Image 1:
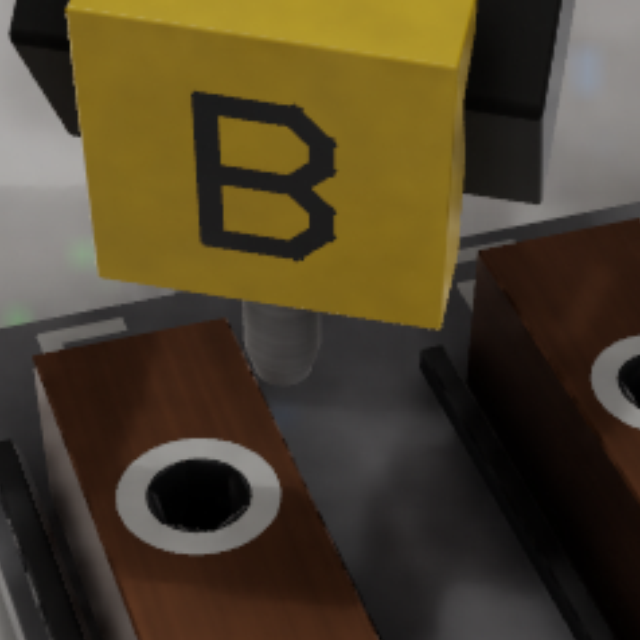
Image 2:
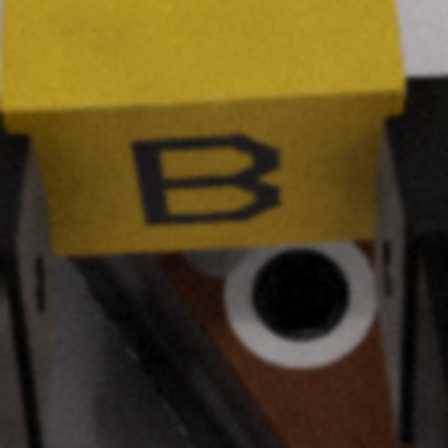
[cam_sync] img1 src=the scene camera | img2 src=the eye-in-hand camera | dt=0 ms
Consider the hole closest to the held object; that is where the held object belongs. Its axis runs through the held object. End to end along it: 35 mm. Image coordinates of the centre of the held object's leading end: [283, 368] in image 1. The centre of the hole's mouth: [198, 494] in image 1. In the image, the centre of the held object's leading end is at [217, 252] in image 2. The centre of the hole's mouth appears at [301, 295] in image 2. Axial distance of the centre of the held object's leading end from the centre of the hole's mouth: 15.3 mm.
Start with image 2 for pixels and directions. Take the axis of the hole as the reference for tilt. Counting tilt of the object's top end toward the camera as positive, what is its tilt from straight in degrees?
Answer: -4°
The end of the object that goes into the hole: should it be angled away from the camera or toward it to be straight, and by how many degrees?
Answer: Away from the camera, 4°
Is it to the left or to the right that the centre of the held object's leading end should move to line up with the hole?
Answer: Right
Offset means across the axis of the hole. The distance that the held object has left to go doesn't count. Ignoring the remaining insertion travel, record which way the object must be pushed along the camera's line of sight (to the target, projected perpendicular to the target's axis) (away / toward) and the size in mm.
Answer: Away, 1.2 mm
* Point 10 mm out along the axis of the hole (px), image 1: [194, 409]
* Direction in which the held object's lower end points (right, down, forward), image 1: [-0.10, 0.63, 0.77]
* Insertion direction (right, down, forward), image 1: [-0.10, 0.68, 0.73]
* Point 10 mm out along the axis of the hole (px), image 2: [303, 259]
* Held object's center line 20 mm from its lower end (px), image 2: [208, 143]
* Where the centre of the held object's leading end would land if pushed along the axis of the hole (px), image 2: [222, 308]
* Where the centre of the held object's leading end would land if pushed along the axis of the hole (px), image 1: [283, 500]
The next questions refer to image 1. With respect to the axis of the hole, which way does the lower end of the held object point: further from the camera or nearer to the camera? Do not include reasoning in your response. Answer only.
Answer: Further
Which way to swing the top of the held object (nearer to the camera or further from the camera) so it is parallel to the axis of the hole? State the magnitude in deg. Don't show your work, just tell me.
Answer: Further, 4°
